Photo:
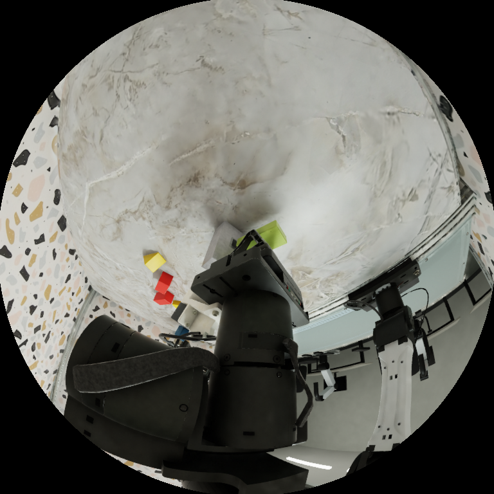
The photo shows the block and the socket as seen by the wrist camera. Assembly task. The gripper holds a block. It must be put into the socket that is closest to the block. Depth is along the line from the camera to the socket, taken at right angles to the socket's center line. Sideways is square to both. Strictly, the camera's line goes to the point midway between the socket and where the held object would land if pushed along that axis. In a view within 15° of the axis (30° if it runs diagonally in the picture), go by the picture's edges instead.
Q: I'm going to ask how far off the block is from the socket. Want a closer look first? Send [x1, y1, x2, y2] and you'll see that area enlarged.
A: [210, 180, 310, 280]
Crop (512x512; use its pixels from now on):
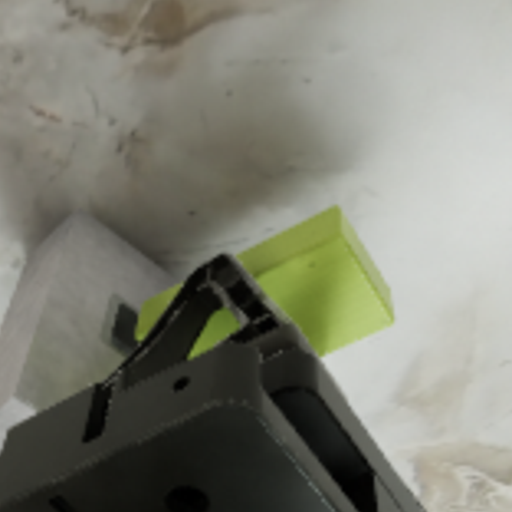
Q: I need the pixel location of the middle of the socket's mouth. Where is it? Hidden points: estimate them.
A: (158, 351)
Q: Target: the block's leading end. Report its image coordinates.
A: (168, 357)
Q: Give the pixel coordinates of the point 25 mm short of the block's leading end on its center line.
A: (250, 319)
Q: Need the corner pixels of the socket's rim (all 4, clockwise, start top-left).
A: (119, 300), (202, 360), (196, 402), (109, 342)
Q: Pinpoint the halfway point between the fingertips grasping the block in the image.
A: (250, 322)
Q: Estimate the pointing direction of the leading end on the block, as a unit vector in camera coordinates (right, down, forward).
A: [-0.83, 0.39, 0.40]
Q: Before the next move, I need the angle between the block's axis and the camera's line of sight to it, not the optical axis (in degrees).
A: 64.7
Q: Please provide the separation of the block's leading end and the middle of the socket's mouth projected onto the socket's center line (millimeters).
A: 4.9
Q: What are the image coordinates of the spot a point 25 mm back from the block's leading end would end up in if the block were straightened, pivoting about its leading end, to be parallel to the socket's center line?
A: (234, 309)
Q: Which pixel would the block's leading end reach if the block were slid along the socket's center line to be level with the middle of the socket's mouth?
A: (157, 366)
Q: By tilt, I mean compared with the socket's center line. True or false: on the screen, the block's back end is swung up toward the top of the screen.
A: False
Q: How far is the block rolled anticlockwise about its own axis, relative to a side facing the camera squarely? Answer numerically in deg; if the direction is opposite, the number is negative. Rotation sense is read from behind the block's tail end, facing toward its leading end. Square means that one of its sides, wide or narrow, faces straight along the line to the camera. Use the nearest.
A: 30.7
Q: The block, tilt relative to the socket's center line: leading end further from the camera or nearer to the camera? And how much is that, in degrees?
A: 10.8° nearer
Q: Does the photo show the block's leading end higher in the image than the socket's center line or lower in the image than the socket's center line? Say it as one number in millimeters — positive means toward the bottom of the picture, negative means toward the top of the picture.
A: 3.0
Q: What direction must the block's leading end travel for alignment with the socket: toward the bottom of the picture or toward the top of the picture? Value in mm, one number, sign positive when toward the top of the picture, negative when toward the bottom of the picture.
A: 3.0
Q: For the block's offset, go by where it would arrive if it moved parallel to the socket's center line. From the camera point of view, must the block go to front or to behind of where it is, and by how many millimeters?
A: To behind, 4.4 mm
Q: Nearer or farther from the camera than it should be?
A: nearer
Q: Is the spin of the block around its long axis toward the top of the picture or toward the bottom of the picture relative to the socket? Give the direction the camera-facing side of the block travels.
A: up
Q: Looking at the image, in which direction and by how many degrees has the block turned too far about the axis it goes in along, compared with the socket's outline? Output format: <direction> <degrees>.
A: clockwise 4.7
